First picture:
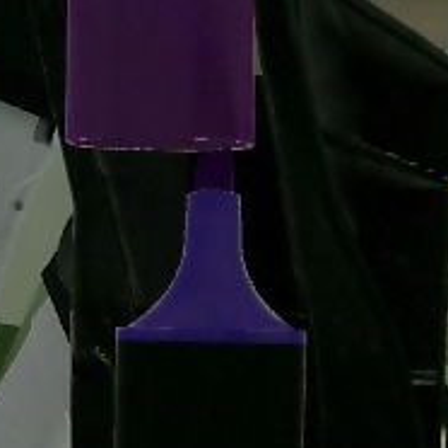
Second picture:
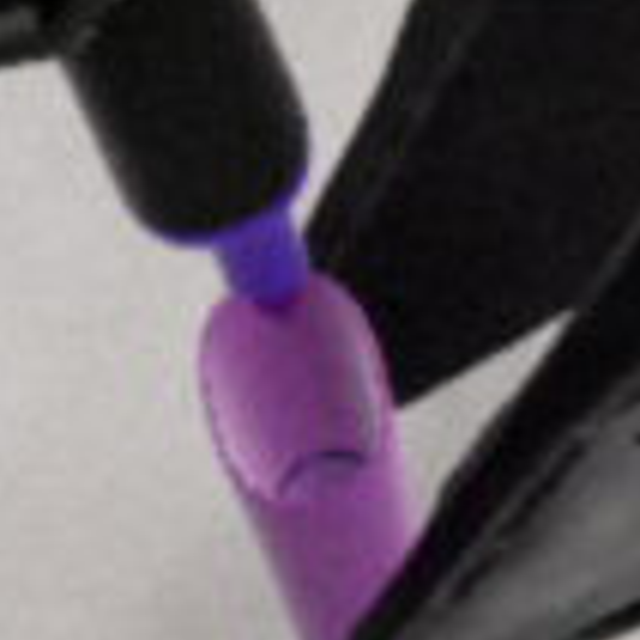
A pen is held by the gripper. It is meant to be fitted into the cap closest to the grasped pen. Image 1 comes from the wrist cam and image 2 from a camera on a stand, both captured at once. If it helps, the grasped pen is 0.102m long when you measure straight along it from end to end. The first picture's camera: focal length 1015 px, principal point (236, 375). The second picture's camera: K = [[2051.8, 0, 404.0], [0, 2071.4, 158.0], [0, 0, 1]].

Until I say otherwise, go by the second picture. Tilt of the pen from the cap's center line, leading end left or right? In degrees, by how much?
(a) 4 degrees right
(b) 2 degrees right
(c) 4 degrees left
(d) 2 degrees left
a

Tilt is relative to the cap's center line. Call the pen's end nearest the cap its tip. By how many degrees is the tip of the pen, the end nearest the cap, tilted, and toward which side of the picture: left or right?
4° to the right

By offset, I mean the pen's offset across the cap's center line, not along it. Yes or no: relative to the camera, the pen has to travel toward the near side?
Yes

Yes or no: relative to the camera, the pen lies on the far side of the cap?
Yes
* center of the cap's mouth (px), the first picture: (160, 144)
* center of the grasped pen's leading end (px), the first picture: (215, 147)
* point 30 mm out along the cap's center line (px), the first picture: (158, 354)
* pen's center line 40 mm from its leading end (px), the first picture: (209, 426)
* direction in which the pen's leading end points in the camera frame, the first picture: [0.02, -1.00, -0.04]
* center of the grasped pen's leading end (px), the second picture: (285, 312)
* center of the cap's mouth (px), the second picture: (291, 382)
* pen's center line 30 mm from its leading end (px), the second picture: (186, 91)
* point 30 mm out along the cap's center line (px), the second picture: (217, 154)
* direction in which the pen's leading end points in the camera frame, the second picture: [0.23, 0.65, 0.72]
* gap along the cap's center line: 0.03 cm
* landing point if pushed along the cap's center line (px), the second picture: (286, 314)
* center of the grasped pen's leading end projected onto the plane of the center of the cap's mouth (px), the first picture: (215, 145)
